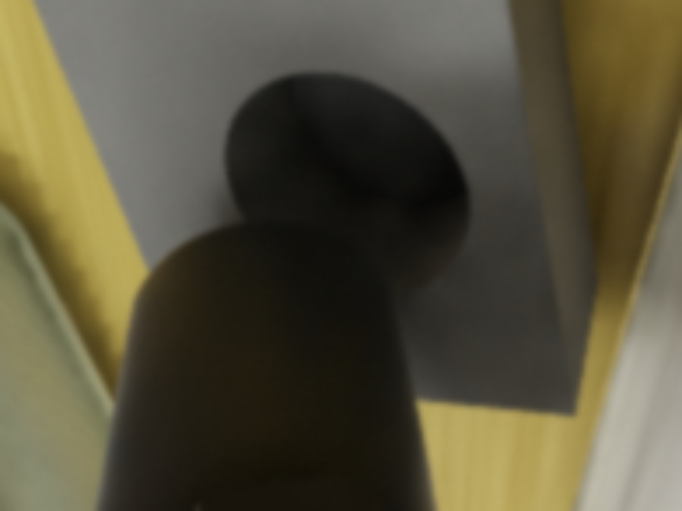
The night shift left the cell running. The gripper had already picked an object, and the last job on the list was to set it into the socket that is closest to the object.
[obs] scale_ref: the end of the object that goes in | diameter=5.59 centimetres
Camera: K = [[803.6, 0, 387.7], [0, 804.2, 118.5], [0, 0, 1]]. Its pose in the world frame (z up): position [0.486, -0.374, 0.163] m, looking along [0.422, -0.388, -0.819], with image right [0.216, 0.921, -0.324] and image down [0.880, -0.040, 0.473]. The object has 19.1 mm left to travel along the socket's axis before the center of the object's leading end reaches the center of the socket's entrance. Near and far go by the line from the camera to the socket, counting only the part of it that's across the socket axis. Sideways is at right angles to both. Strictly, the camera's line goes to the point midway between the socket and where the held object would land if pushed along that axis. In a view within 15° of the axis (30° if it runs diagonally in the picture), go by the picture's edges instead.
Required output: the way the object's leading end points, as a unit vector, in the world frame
[-0.14, -0.43, -0.89]
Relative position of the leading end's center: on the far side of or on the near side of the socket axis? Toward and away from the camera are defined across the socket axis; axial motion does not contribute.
Far side
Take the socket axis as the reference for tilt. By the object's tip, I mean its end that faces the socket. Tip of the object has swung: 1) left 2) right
1
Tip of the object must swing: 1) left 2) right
2
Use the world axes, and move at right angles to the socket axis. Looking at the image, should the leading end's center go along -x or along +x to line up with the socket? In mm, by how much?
-x, 19.4 mm
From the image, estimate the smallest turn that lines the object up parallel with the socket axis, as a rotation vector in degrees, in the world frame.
[25, -8, 0]
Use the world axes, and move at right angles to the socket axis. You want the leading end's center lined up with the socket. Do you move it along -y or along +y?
+y
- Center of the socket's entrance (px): (342, 191)
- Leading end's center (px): (267, 316)
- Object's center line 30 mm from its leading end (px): (268, 436)
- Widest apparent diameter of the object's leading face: 259 px
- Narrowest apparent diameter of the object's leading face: 185 px
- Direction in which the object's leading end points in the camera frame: [-0.13, -0.53, 0.84]
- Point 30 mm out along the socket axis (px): (282, 279)
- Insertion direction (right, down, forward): [0.32, -0.47, 0.82]
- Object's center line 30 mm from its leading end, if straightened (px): (194, 426)
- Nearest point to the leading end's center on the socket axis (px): (306, 244)
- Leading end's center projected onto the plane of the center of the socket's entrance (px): (303, 261)
